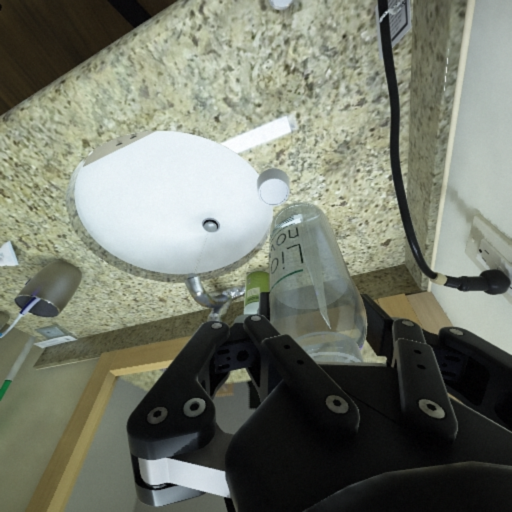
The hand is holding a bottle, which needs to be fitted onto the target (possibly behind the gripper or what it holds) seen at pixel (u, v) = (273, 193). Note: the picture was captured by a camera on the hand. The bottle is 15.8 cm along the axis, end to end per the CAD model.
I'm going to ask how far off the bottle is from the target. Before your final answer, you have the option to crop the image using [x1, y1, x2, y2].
[210, 140, 390, 320]
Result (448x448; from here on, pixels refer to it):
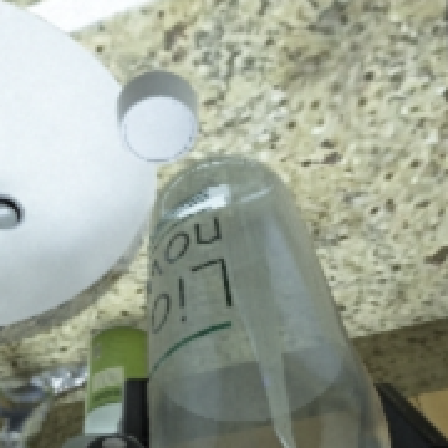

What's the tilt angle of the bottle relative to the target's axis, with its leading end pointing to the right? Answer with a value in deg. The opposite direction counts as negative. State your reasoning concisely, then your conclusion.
Leading end at [220, 216]
50 mm back along its center line: [235, 295]
If it were straight, that would be at [237, 306]
The difference has a component of 1.2 px to the left
At about 3.06 px/mm, that's 1.2 / 3.06 = 0.4 mm
Its rear end leans asin(0.4 / 50) = 0° that way
=> 0

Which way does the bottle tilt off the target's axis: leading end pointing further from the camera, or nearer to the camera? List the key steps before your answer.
If it were straight, the bottle would be seen about 38° from end-on
It's seen about 32° from end-on
Its rear end leans 38 - 32 = 6° nearer to the camera, so its leading end points further from the camera
=> Further

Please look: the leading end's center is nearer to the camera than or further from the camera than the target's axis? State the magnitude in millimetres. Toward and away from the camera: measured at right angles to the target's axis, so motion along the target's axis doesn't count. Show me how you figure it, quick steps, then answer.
Leading end at [220, 216], target at [158, 132]
Gap along the axis ≈ 36.7 mm
Pushed straight on, it lands at [211, 165]
Its miss has a component of 41.7 px further from the camera
Scale that way ≈ 2.03 px/mm
Offset = 41.7 / 2.03 = 20.5 mm
=> 20.5 mm further
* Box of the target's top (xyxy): [119, 95, 198, 166]
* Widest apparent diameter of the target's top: 79 px
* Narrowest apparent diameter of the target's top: 70 px
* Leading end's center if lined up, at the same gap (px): [162, 181]
